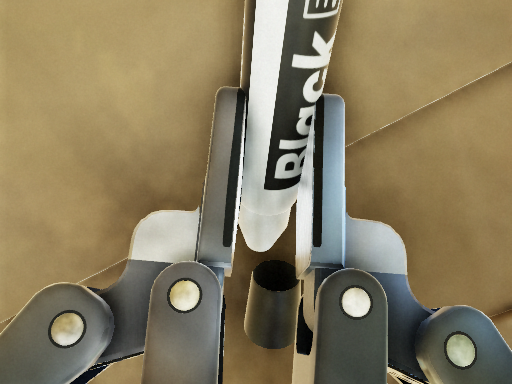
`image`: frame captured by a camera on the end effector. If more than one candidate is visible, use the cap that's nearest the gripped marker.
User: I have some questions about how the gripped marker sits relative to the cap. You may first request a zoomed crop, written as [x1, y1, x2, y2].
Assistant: [100, 90, 340, 330]
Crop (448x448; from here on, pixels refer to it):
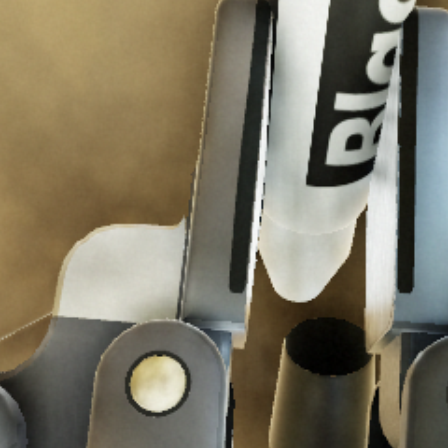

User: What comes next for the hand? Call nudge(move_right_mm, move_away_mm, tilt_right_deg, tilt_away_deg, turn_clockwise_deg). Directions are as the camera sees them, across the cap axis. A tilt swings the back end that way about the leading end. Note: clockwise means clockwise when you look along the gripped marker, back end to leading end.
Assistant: nudge(5.9, 0.1, -4, 13, 0)

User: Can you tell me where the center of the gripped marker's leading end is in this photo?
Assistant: x=297, y=282

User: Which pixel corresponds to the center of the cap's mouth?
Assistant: x=329, y=346

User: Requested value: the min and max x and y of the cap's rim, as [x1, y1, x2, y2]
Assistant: [285, 318, 373, 377]

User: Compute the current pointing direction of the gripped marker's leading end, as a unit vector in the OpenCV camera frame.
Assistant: [-0.09, 0.73, 0.68]

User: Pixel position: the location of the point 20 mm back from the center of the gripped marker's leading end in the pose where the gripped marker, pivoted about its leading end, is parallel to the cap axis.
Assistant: x=303, y=171

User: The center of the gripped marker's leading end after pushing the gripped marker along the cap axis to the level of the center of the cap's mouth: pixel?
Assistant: x=294, y=343

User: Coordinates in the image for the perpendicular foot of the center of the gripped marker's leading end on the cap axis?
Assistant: x=334, y=284
